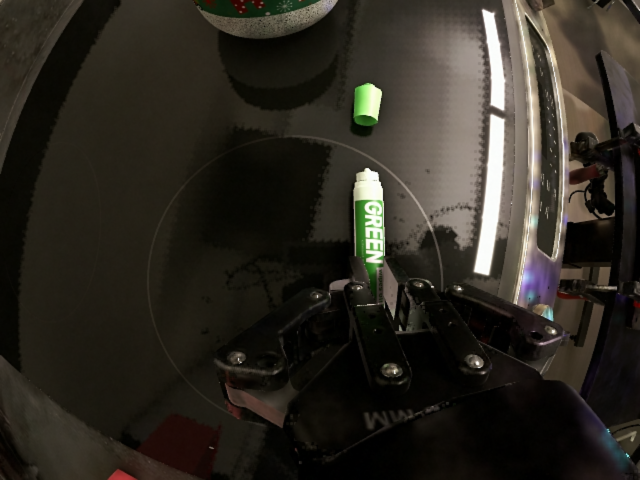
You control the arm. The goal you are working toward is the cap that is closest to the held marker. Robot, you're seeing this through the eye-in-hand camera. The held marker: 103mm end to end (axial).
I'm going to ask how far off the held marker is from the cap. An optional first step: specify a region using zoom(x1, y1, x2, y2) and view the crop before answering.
zoom(290, 90, 460, 260)
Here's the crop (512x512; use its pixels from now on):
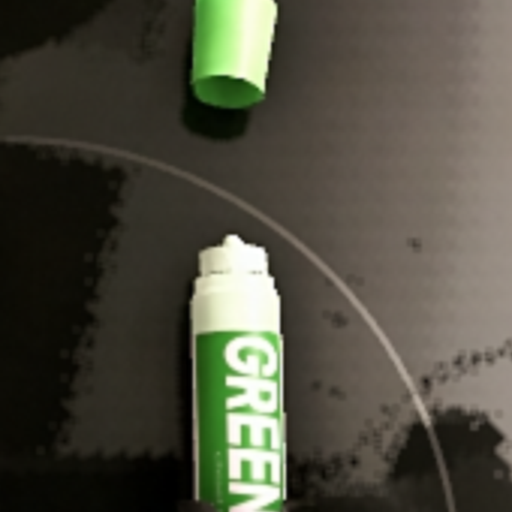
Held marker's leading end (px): (231, 235)
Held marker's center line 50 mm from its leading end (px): (239, 481)
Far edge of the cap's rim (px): (225, 106)
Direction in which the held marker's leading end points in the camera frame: [-0.02, -1.00, 0.02]
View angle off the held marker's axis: 75 deg
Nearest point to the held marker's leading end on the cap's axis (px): (210, 237)
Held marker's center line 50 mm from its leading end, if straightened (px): (201, 478)
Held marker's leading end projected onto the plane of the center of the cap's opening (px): (247, 87)

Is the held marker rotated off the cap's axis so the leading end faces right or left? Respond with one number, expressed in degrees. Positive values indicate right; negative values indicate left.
-9

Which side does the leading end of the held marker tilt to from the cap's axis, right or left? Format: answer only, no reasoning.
Left

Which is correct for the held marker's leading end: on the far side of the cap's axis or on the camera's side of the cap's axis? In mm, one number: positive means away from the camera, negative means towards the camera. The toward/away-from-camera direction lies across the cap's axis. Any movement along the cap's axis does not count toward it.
-3.3

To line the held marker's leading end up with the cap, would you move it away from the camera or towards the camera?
Away

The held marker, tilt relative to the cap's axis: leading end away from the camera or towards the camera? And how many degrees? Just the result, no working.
Towards, 3 deg

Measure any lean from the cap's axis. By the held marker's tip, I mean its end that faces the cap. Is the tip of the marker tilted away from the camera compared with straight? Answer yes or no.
no

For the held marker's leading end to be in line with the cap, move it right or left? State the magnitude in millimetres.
Left, 4.4 mm
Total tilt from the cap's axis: 10 deg
